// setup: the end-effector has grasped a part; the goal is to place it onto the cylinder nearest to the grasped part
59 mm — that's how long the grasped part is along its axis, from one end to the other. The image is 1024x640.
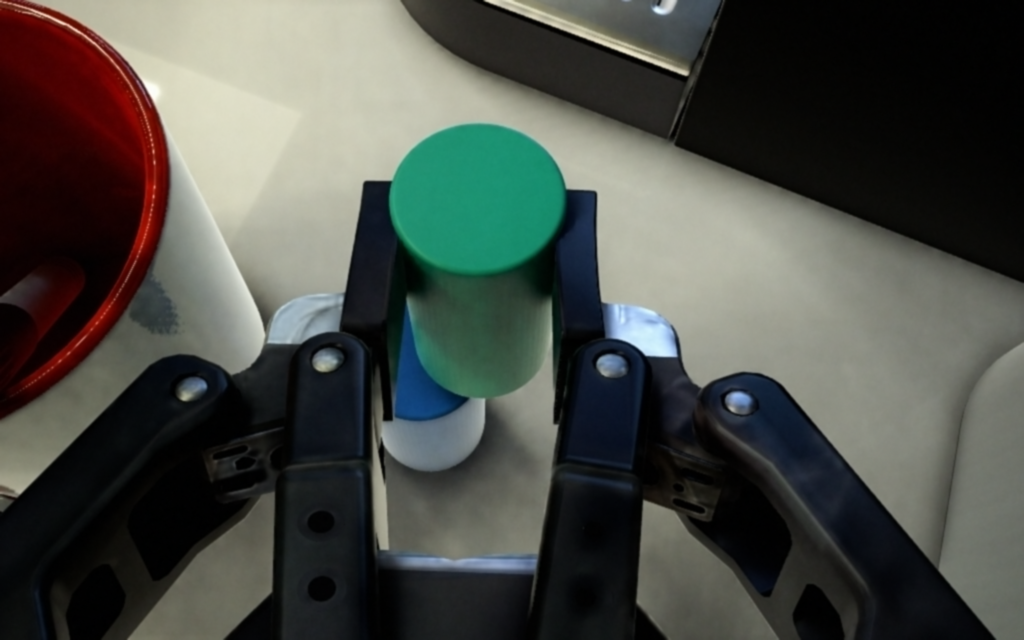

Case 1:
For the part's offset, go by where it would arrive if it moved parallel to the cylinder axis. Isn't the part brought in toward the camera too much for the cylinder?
No
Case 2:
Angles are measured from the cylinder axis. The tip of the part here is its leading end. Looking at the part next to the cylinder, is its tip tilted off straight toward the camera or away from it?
Its tip is tilted off toward the camera.
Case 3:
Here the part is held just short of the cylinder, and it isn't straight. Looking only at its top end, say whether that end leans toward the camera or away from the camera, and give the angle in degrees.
Away from the camera, 5°
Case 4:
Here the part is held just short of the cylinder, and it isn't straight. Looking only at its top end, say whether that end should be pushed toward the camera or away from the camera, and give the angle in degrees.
Toward the camera, 5°
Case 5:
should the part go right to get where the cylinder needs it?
no
